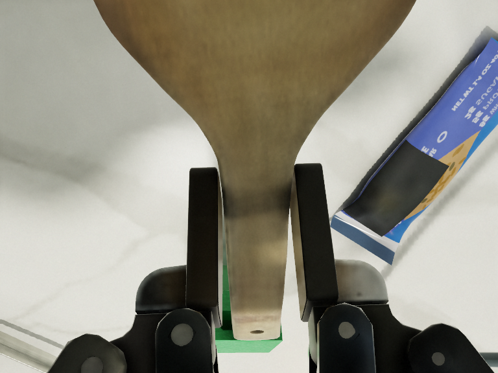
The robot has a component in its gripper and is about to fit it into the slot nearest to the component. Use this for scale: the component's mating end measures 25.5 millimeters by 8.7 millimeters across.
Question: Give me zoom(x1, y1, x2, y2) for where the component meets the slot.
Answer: zoom(160, 193, 340, 373)
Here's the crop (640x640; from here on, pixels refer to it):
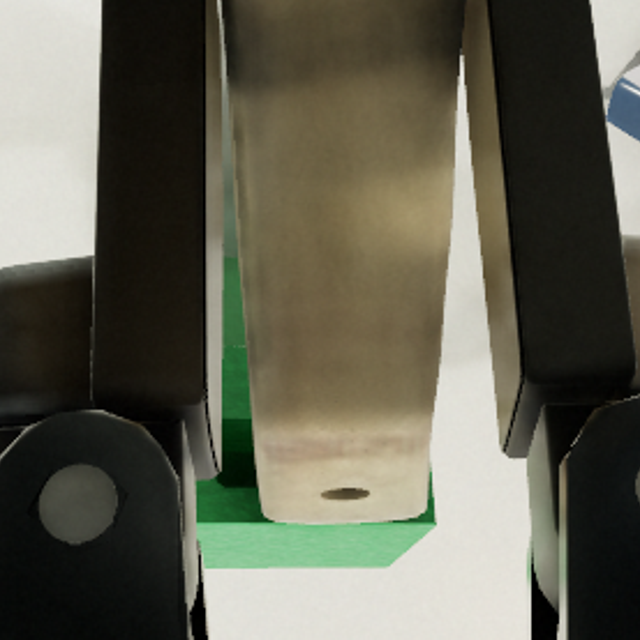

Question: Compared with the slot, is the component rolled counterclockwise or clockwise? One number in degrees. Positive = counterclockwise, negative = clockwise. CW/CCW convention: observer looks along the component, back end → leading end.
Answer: -2

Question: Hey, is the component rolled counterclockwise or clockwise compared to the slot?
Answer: Clockwise

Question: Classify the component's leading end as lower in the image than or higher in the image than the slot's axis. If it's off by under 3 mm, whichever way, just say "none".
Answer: Lower

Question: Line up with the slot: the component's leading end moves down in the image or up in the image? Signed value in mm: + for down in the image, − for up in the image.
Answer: -6.7

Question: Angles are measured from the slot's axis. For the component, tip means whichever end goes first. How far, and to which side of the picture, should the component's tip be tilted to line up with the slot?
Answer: 15° to the left

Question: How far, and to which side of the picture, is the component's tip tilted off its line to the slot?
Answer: 15° to the right

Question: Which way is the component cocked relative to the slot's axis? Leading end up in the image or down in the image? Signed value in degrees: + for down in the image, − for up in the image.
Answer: -1

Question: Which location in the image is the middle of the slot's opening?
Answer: [299, 453]

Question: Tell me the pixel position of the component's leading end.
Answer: [346, 497]

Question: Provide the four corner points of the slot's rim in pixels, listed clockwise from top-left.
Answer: [211, 418], [381, 421], [386, 488], [214, 487]

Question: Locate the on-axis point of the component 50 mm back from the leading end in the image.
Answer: [346, 401]

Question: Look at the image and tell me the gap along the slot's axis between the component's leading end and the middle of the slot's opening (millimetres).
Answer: 1.1 mm

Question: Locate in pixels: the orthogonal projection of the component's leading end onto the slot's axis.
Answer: [301, 451]

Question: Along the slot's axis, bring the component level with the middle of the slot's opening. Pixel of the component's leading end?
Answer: [344, 499]
